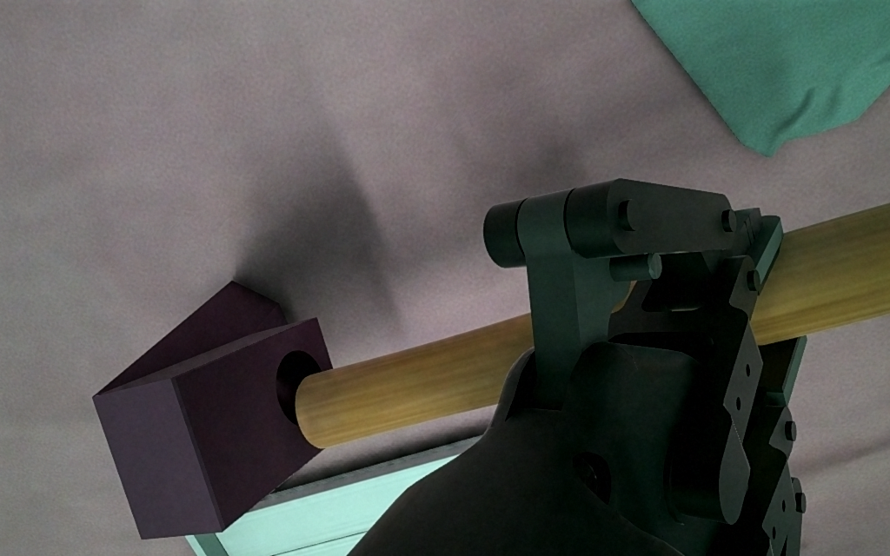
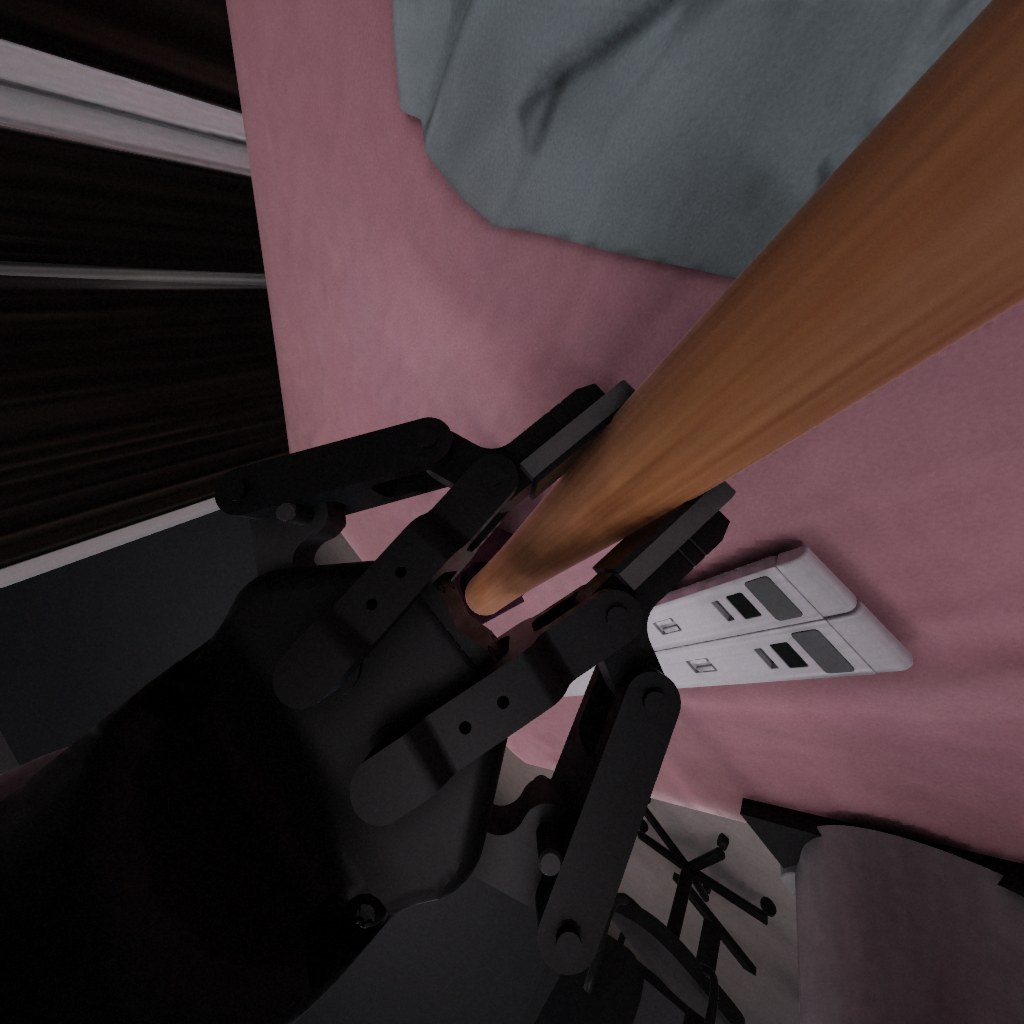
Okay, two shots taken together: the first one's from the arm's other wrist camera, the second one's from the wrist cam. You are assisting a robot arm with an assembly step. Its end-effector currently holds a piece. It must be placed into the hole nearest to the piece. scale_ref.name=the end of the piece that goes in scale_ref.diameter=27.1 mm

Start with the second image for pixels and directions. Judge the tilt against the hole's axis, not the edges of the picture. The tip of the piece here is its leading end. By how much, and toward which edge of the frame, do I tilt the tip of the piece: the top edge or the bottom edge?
5° toward the top edge
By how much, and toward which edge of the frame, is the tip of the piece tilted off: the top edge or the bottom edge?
5° toward the bottom edge
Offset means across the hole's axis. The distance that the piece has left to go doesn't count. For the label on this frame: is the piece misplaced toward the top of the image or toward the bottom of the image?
Bottom
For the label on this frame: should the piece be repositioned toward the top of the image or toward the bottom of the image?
Top
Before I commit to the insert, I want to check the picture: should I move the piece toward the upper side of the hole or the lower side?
Move it toward the upper side in the picture.
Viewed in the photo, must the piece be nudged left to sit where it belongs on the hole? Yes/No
Yes
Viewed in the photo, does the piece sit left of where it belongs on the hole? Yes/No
No
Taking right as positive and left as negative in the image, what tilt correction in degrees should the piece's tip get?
5°
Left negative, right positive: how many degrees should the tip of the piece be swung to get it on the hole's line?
5°
